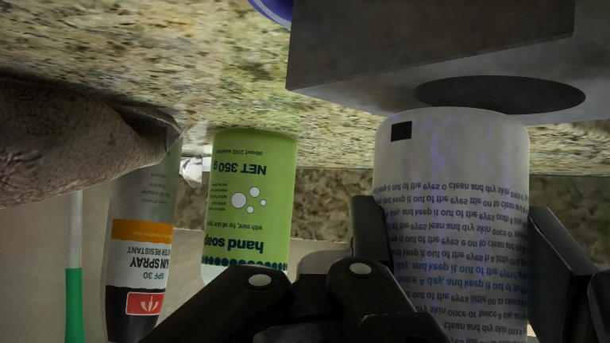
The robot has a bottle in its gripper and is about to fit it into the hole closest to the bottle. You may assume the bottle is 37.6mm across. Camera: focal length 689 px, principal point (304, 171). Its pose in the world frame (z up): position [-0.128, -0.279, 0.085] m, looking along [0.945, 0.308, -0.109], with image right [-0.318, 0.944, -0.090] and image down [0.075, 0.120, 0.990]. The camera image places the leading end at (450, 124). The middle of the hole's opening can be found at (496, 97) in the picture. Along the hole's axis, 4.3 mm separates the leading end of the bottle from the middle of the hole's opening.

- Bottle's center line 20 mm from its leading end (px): (448, 202)
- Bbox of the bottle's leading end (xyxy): [380, 103, 525, 141]
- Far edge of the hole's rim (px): (492, 114)
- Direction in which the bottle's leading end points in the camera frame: [0.07, -0.98, 0.19]
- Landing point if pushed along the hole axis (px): (452, 107)
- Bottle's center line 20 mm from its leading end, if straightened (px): (445, 203)
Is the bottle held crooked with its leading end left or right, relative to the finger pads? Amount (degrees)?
1.3 deg right
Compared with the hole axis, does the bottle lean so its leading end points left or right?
Left
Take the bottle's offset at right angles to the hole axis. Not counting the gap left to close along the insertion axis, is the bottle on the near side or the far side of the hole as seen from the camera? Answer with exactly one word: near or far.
far
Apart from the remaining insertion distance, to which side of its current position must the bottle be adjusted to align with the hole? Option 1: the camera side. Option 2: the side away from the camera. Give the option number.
1
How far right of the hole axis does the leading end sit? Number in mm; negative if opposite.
-10.1
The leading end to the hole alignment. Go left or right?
Right
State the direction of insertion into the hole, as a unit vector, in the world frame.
[0.00, 0.00, -1.00]
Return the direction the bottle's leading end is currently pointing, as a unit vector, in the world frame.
[0.08, 0.01, -1.00]
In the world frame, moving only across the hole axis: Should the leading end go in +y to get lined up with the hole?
Yes
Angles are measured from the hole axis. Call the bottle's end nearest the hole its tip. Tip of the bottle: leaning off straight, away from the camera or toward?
Away
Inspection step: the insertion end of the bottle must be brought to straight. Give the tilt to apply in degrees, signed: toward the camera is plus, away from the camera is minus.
4.3°
